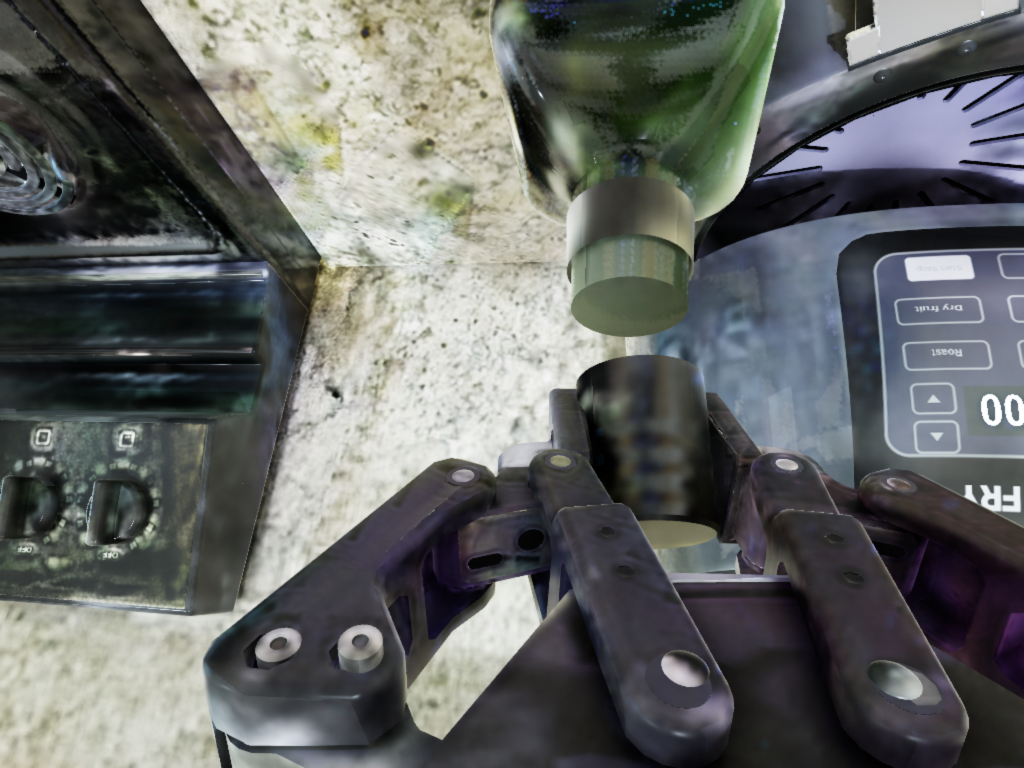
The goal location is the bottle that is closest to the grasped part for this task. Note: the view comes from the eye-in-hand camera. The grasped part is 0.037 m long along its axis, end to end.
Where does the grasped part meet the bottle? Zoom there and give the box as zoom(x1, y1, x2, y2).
zoom(480, 210, 910, 640)
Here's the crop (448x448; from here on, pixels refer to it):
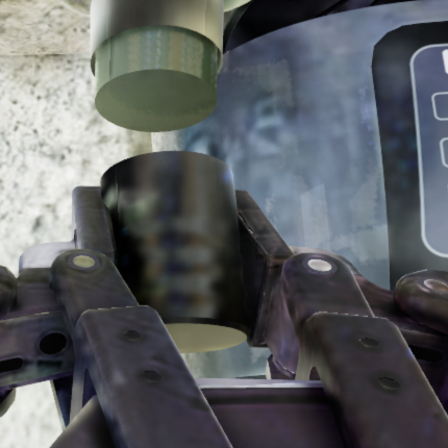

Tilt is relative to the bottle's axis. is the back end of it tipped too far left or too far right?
right

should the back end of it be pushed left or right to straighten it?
left

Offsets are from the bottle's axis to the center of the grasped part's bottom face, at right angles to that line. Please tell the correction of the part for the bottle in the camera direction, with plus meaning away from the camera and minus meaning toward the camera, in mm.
-12.9 mm

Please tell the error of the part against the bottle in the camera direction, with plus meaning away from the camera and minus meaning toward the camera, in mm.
+12.9 mm
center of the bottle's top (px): (154, 103)
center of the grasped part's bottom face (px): (165, 181)
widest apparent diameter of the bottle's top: 123 px
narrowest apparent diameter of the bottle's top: 64 px
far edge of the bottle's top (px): (155, 132)
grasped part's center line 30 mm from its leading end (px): (173, 305)
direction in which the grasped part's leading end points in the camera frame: [0.02, -0.90, 0.43]
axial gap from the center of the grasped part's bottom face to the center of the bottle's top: 13.7 mm
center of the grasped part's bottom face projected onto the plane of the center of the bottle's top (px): (165, 130)
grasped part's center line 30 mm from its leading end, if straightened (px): (164, 306)
